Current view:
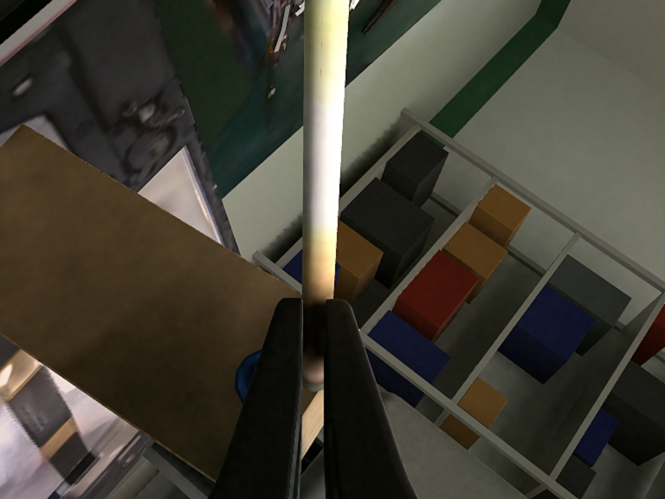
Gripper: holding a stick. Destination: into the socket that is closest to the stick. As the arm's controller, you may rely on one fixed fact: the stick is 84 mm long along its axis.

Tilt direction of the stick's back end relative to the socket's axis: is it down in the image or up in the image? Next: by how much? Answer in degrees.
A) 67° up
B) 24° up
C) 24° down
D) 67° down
B
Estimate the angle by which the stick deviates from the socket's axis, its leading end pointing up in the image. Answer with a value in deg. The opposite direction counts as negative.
-24
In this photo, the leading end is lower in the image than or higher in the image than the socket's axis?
lower
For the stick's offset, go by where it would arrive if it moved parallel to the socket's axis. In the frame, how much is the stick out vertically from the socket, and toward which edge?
0.7 mm, toward the bottom edge
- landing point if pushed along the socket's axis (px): [315, 384]
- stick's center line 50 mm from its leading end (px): [322, 130]
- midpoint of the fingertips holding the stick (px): [313, 316]
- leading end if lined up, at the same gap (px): [265, 375]
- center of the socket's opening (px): [266, 380]
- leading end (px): [315, 379]
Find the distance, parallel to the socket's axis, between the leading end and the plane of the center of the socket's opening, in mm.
Hard to tell when looking along the axis: roughly 1 to 15 mm. A look from the side would help.
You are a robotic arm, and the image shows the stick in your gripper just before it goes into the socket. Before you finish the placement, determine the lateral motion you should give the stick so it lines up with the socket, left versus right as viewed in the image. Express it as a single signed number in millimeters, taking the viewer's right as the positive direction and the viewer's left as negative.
-8.3 mm
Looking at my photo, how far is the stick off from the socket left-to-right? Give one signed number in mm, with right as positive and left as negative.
+8.3 mm
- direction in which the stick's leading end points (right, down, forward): [-0.03, 0.72, 0.69]
